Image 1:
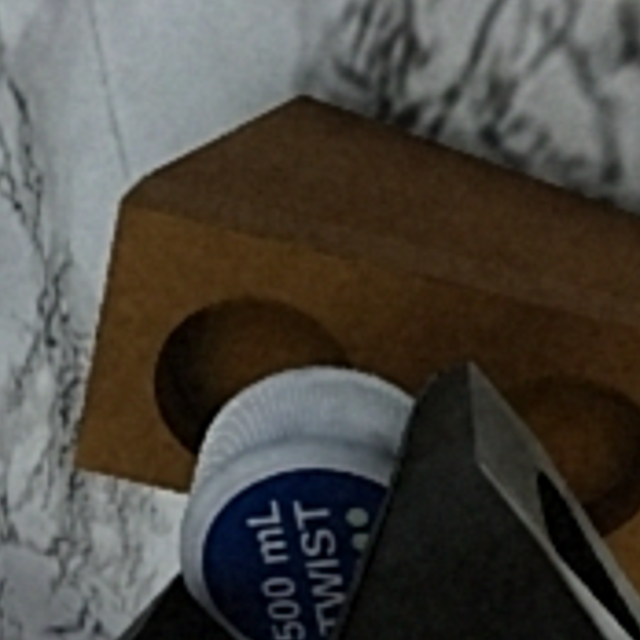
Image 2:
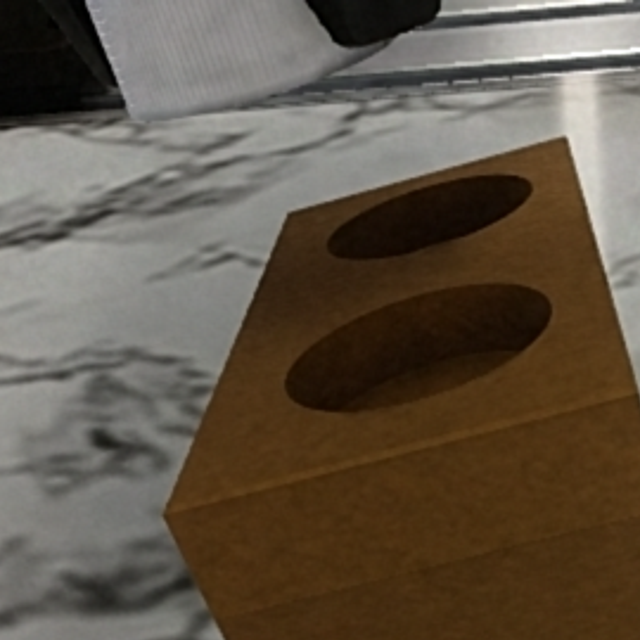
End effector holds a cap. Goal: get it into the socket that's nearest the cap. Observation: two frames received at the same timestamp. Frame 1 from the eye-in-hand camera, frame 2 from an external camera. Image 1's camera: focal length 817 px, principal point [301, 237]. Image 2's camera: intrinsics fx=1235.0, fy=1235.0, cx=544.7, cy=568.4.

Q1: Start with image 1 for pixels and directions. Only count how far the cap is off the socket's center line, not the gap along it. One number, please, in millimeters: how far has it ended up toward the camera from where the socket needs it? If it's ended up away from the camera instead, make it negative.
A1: +7.2 mm
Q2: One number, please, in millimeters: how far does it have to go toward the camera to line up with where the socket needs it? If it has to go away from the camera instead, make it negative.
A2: -7.2 mm
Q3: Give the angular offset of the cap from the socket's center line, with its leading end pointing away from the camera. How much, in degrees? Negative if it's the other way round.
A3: 0
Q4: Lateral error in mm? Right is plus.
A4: 11.6 mm
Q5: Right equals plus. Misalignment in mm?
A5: 11.6 mm
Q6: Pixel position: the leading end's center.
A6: [325, 478]
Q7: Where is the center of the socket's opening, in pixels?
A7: [253, 390]
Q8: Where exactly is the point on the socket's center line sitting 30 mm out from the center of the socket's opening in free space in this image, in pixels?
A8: [224, 510]
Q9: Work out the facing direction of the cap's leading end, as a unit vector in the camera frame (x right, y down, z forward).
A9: [0.06, -0.33, 0.94]
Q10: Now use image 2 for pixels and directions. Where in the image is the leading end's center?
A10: [265, 74]
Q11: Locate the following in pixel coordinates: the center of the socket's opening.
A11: [417, 342]
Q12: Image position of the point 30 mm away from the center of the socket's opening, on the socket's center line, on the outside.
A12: [328, 77]
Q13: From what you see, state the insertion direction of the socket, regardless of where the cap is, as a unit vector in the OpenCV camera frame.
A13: [0.25, 0.81, 0.53]
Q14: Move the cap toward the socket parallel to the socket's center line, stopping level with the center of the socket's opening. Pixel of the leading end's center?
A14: [356, 326]
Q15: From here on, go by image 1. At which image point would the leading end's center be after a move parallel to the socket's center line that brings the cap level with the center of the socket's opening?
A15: [332, 362]
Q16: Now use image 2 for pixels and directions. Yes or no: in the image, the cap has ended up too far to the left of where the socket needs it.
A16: Yes
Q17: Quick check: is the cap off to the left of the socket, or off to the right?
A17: It's off to the left.
